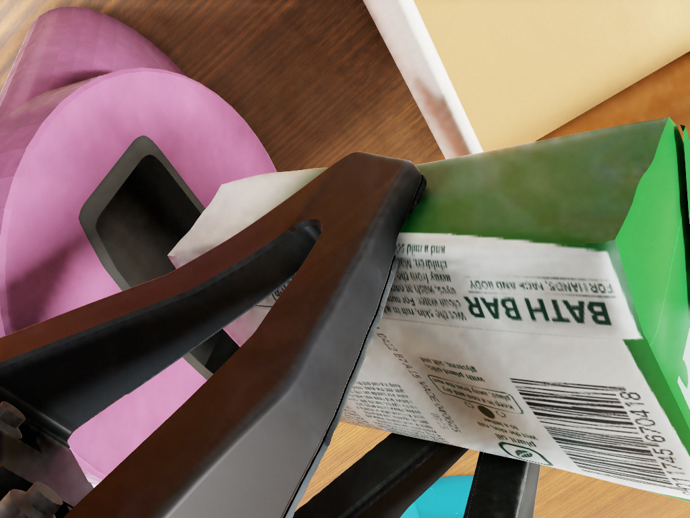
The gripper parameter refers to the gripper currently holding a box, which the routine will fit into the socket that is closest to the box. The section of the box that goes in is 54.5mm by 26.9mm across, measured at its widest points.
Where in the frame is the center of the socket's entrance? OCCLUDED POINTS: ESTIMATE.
[191, 277]

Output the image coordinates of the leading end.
[272, 306]

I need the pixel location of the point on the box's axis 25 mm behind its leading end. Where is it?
[358, 312]

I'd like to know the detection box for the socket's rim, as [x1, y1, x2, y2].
[97, 157, 262, 382]

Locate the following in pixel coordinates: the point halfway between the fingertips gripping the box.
[468, 290]

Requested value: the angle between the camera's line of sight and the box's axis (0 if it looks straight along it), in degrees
39.9

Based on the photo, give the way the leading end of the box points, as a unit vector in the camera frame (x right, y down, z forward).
[-0.72, 0.01, 0.70]

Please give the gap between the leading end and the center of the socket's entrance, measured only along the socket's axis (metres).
0.0250

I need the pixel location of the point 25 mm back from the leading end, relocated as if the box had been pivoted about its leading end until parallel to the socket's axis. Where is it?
[377, 301]

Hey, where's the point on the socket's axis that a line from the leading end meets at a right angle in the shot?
[278, 270]

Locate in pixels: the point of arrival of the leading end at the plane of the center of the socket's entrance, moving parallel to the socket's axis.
[184, 310]

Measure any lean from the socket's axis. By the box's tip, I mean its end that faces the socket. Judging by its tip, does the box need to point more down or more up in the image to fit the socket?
down

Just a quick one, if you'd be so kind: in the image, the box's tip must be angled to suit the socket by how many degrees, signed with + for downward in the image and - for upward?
+3.6°

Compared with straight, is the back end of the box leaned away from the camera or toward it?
Toward the camera

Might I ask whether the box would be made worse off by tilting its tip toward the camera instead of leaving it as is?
No

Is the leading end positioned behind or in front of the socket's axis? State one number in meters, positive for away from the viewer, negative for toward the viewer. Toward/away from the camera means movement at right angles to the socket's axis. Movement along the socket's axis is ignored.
-0.0031
